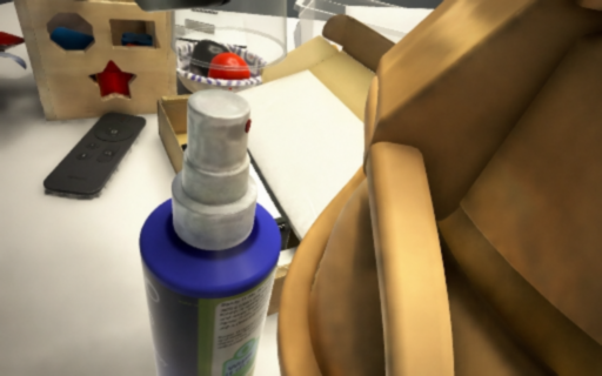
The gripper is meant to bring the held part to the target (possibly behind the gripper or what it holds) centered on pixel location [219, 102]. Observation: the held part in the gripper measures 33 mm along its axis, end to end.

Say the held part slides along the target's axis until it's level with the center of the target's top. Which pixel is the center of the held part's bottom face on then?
[226, 111]

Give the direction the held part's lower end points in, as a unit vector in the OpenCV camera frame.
[-0.12, 0.76, 0.64]

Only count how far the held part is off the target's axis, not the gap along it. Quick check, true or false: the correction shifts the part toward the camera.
False

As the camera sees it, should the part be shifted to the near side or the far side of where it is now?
the far side

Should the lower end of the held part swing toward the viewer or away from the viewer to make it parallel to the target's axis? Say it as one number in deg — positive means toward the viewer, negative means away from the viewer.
+1

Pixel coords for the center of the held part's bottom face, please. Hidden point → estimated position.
[230, 48]

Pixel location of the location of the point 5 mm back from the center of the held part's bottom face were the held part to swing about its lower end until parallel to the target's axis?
[232, 26]

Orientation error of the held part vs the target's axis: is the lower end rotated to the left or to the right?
Right

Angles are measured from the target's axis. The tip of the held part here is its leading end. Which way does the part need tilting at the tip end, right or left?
Left

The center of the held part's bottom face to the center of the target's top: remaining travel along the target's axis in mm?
17.1 mm

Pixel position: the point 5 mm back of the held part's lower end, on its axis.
[230, 26]

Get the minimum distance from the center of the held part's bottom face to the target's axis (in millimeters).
5.4 mm
